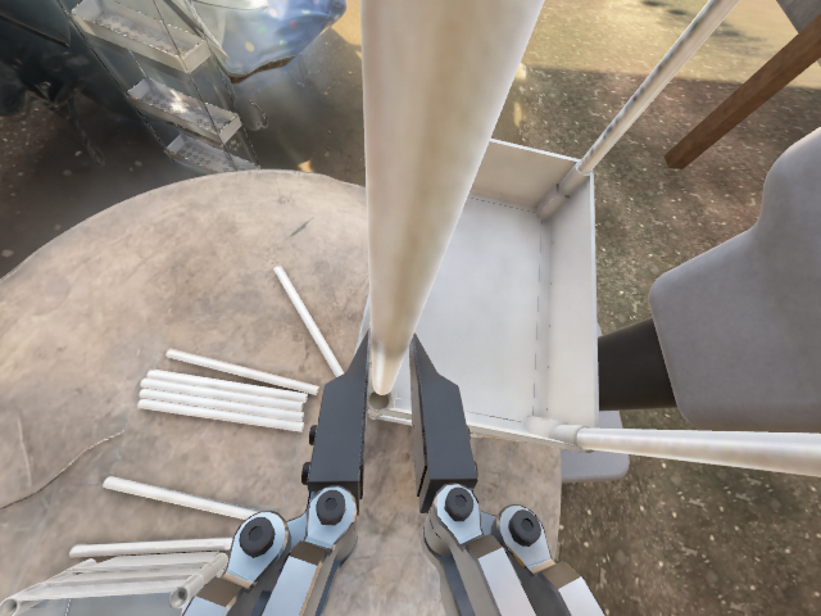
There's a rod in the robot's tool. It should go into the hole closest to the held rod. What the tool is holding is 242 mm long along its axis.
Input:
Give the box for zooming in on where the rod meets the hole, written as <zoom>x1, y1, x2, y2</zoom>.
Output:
<zoom>300, 310, 430, 440</zoom>
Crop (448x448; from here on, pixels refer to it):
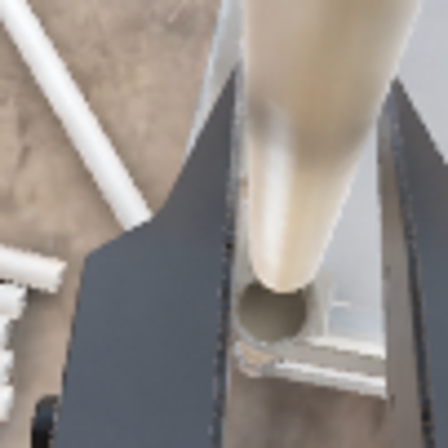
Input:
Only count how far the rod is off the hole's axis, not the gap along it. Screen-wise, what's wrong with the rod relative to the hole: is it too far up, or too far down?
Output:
It's too far up on the screen.
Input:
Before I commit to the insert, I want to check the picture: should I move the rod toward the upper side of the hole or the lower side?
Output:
Move it toward the lower side in the picture.
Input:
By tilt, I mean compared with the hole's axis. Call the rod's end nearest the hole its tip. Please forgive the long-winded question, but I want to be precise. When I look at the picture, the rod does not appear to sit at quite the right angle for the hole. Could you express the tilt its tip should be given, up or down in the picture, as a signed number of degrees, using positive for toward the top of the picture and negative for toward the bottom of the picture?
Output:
+2°
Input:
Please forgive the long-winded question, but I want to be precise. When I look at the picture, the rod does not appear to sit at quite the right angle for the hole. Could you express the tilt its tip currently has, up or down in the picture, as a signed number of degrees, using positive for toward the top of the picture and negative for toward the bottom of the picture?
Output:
-2°
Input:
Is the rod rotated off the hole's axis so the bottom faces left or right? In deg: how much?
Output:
1° right
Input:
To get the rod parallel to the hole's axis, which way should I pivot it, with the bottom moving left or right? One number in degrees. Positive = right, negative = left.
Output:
-1
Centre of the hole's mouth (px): [274, 306]
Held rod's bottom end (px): [285, 256]
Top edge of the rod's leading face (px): [286, 220]
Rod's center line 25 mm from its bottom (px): [289, 237]
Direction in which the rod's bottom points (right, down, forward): [-0.10, 0.36, 0.93]
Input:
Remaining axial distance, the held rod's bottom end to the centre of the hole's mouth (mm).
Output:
Can't tell exactly from nearly end-on: probably 0 to 10 mm. A look from the side would settle it.
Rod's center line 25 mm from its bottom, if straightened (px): [290, 241]
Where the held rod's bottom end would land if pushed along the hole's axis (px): [285, 257]
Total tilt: 2°
